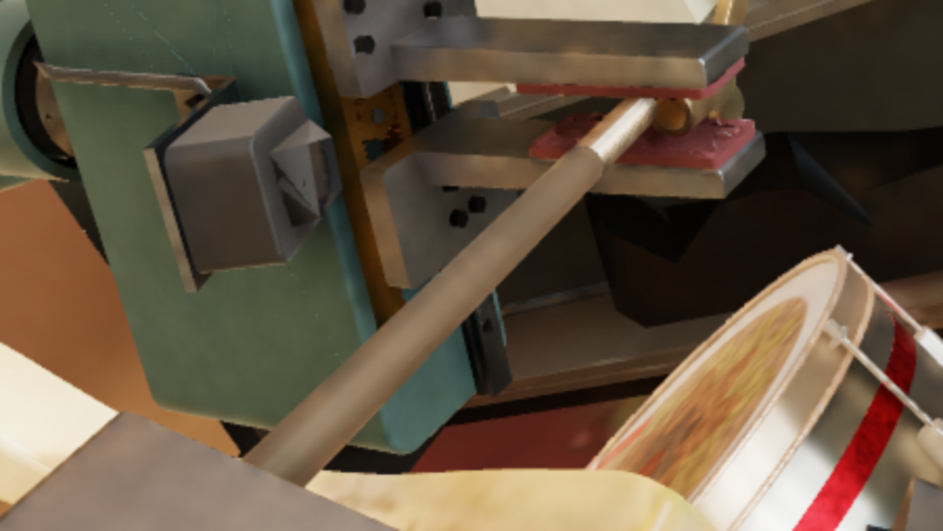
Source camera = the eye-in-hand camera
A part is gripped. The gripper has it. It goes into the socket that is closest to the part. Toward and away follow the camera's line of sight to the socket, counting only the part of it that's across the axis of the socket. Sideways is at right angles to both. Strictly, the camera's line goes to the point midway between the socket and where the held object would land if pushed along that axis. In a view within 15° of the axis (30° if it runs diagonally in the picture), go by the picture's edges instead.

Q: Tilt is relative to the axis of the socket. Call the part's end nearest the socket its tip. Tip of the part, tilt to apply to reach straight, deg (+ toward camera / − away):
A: 8°
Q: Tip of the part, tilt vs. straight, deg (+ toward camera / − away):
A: -8°
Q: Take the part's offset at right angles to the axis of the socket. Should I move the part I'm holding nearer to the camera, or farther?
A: I should move it nearer.
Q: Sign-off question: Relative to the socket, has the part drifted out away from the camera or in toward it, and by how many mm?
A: Out away from the camera, 3 mm
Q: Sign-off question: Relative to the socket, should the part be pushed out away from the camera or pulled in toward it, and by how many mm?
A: In toward the camera, 3 mm
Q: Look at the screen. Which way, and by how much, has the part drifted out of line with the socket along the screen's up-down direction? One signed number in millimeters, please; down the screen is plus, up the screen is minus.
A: -4 mm
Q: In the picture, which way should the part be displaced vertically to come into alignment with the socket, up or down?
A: Down
